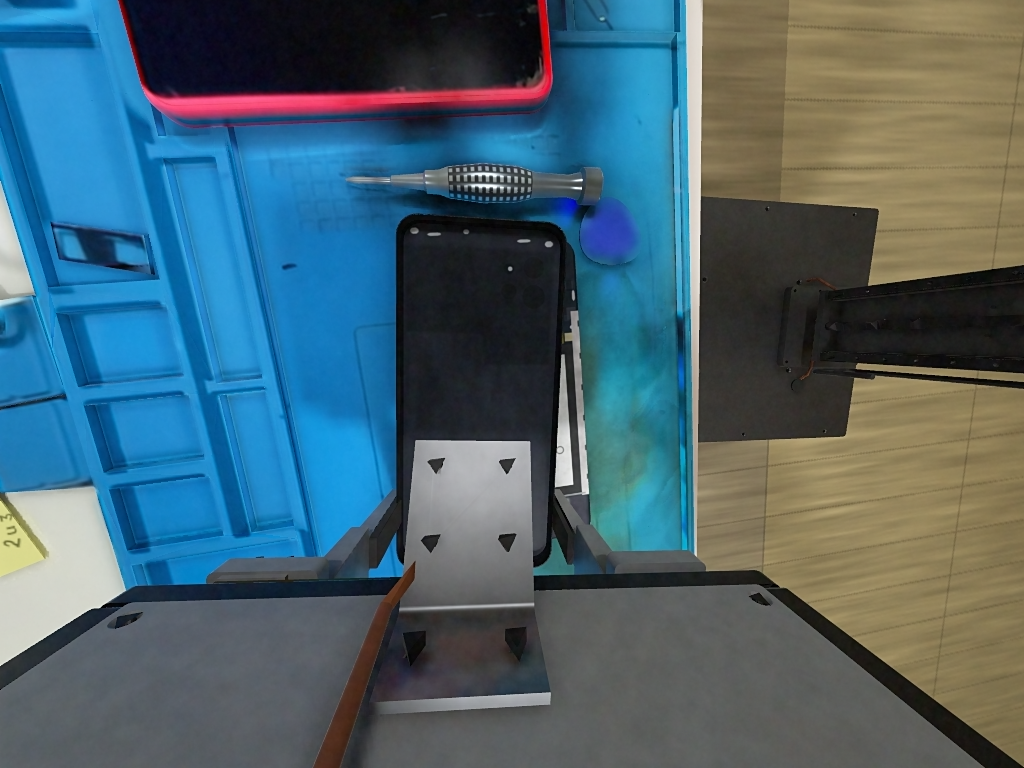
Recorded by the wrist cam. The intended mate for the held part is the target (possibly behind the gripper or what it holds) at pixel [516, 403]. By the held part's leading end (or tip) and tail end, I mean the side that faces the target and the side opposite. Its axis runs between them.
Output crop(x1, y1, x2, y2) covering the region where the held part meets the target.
crop(190, 60, 810, 680)
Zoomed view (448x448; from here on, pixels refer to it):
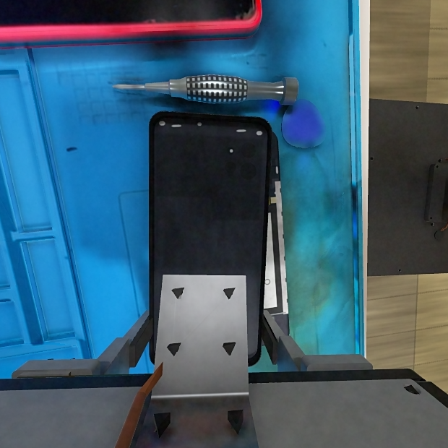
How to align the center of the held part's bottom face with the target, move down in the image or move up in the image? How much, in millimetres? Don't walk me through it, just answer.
down, 3.9 mm
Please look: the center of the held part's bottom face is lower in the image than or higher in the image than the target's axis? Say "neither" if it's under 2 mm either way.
higher
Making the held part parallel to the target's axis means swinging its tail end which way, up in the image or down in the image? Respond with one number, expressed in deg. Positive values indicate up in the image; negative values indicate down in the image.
-2
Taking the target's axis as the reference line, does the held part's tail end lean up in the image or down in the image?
up
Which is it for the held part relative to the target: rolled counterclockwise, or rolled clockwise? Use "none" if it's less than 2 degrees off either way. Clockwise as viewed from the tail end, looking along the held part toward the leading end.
clockwise
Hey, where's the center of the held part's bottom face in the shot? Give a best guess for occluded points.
(209, 245)
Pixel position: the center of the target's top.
(236, 247)
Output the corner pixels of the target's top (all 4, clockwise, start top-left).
(169, 133), (278, 127), (291, 341), (197, 357)
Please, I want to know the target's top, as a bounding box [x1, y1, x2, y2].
[169, 127, 291, 357]
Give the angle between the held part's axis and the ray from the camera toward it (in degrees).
9 degrees
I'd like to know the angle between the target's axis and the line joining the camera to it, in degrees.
14 degrees
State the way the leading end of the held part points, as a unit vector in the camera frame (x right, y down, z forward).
[-0.07, -0.11, 0.99]
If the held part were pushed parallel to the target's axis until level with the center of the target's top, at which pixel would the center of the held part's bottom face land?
(208, 243)
